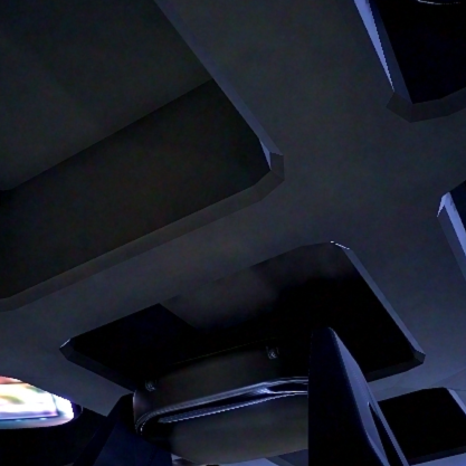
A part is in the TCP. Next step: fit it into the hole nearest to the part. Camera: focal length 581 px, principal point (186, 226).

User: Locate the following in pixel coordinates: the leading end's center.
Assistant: (245, 379)

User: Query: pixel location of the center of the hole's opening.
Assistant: (256, 357)

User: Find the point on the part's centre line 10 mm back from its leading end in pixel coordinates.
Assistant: (254, 424)

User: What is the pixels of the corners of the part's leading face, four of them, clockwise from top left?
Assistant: (126, 370), (303, 321), (344, 386), (205, 419)

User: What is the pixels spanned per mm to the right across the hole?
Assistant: 4.6

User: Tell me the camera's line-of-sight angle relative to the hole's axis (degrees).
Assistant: 65.3°

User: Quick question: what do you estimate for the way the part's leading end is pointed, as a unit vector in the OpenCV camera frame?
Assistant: [-0.12, -0.82, 0.56]

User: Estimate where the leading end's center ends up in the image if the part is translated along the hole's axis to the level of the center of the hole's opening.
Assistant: (243, 365)

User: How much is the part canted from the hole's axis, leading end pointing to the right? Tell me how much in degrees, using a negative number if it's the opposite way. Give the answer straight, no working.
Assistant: -1.7

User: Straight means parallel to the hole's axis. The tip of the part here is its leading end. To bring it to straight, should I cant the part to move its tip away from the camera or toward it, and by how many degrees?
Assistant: Tip away from the camera, 4.0°

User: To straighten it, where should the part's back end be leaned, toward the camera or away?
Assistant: It should be leaned toward the camera.

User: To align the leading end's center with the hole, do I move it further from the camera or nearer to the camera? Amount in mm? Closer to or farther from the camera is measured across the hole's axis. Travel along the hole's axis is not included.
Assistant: Nearer, 3.6 mm

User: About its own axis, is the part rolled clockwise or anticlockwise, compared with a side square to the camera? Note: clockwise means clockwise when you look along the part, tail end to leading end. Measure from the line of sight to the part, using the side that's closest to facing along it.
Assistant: Anticlockwise
